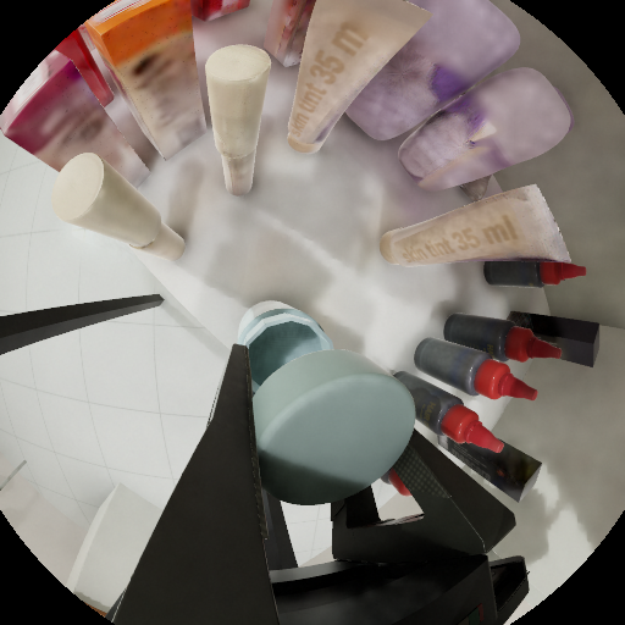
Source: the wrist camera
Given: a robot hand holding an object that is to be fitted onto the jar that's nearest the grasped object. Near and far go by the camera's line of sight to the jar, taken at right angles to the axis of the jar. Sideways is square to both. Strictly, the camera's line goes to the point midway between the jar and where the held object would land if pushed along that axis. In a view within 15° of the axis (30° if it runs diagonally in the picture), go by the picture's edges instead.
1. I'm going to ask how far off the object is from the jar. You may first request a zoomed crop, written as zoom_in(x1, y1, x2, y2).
zoom_in(170, 230, 450, 510)
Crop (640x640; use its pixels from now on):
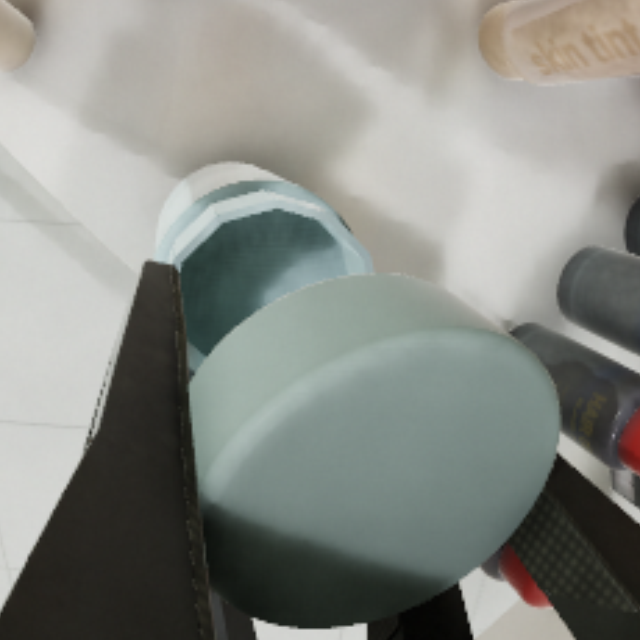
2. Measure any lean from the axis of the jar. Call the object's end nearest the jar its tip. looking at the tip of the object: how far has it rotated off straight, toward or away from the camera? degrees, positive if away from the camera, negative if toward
-9°
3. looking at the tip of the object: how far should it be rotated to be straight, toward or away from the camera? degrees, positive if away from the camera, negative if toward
+9°
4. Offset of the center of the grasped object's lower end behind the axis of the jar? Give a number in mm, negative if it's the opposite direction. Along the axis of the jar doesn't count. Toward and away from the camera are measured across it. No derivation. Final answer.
7
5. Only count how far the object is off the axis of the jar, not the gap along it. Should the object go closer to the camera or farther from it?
Closer
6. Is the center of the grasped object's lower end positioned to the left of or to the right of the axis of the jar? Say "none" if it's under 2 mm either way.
none
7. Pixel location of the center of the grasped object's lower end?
(344, 427)
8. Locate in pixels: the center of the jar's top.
(273, 311)
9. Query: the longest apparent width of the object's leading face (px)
338
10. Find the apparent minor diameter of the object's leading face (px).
250
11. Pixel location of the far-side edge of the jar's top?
(324, 395)
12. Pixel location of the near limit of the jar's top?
(218, 215)
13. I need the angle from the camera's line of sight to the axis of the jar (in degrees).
21
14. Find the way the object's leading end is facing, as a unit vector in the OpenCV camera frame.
[-0.34, -0.24, 0.91]
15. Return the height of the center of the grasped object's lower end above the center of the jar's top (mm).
27
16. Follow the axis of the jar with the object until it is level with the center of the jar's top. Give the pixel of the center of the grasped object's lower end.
(295, 348)
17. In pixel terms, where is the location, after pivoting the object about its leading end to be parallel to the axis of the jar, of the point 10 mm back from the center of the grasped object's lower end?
(371, 469)
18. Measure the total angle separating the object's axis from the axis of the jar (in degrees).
9
